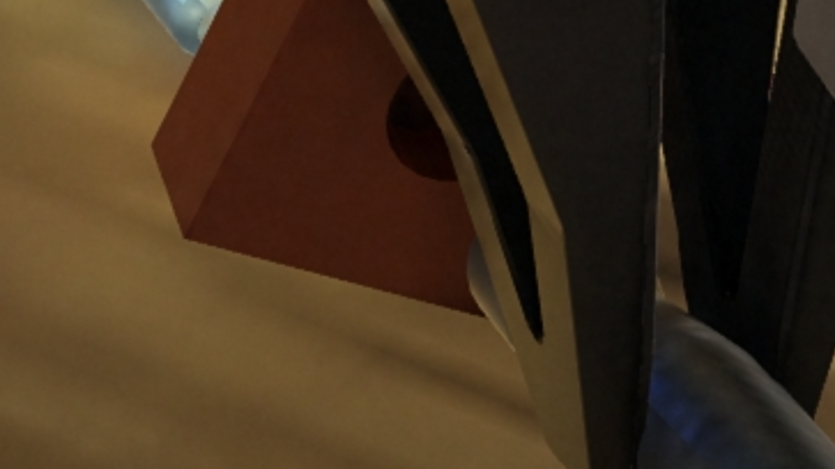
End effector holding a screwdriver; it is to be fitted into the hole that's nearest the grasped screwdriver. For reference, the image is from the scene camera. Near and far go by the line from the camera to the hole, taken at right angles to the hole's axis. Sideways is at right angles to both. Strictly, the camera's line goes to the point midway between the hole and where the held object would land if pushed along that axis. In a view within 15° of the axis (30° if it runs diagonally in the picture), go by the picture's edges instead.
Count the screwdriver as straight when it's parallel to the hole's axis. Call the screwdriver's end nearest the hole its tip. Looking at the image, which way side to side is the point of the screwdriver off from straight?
Left

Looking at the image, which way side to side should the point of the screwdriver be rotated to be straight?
Right

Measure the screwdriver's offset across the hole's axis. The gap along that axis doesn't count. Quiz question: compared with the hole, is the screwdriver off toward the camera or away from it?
Away from it

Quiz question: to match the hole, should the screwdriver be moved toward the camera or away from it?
Toward it

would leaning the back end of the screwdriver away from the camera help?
yes
